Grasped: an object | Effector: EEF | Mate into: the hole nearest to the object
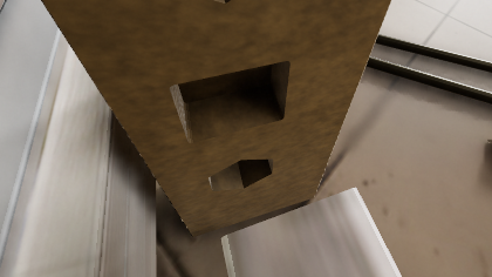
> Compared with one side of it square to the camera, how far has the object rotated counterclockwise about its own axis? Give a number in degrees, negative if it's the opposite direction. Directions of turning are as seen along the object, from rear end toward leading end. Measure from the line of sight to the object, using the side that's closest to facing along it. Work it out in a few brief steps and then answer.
Across its leading end, its midline runs from (225, 253) to (343, 207)
Square to the camera, that would run from (226, 255) to (344, 204)
So it's rolled about 9° clockwise
Answer: -9
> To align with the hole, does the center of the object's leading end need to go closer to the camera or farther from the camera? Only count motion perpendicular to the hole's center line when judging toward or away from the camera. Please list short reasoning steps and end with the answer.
Leading end at (287, 229), hole at (235, 105)
Gap along the axis ≈ 31.8 mm
Pushed straight in, it lands at (247, 92)
Its miss has a component of 9.5 px closer to the camera
Scale that way ≈ 2.14 px/mm
Offset = 9.5 / 2.14 = 4.4 mm
Answer: farther
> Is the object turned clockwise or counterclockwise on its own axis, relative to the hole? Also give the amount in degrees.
clockwise, 1°
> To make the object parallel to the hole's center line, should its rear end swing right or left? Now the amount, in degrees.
left, 2°
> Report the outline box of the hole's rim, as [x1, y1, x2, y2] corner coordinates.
[168, 60, 290, 143]
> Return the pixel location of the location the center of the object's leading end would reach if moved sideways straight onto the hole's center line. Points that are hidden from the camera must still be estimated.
(270, 240)
